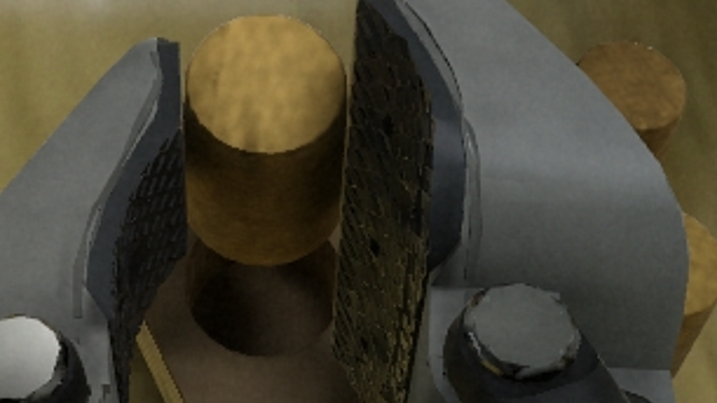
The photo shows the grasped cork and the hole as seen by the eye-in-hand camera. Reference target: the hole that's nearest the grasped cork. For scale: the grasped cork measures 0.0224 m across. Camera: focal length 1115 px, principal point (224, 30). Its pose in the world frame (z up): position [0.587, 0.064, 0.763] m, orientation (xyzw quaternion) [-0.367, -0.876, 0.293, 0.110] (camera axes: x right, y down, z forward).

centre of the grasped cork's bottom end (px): (263, 185)
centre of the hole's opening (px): (263, 279)
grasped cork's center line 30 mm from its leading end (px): (265, 81)
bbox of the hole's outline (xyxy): [183, 207, 343, 357]
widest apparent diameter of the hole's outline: 160 px
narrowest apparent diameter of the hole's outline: 149 px
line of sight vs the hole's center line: 24 degrees
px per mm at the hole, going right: 6.8
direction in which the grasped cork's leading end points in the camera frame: [0.02, 0.50, 0.86]
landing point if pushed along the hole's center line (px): (262, 255)
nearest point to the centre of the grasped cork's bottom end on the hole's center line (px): (264, 210)
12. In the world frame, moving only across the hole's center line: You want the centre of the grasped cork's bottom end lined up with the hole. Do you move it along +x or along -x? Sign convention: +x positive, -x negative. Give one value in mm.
2.6
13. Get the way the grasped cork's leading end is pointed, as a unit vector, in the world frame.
[-0.08, -0.08, -0.99]
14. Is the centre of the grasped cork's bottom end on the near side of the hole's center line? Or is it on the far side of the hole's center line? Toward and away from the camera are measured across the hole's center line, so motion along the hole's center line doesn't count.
far side
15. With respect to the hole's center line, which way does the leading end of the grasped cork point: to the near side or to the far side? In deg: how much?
far side, 6 degrees
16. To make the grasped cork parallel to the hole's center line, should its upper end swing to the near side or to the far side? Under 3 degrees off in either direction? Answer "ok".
far side
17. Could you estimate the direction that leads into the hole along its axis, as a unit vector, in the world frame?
[0.00, 0.00, -1.00]
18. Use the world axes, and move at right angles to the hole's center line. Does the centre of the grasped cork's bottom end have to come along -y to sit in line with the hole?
no
